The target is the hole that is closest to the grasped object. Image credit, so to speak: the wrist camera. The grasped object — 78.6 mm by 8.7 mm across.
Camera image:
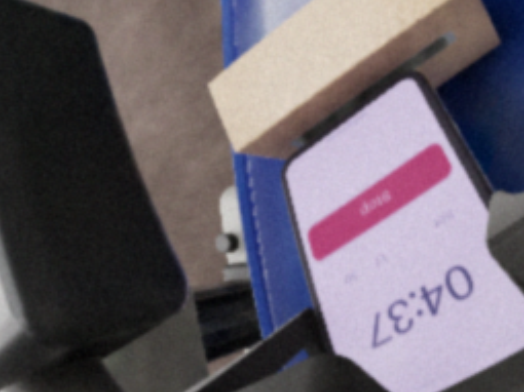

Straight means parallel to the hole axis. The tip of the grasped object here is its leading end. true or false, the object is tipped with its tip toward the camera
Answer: false
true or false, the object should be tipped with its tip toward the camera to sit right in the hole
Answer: true
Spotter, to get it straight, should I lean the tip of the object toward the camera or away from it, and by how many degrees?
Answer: Toward the camera, 24°
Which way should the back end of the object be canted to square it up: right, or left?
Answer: It should be canted right.
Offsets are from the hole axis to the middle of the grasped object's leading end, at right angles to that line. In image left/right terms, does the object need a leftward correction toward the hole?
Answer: No
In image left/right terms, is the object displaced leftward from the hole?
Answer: Yes
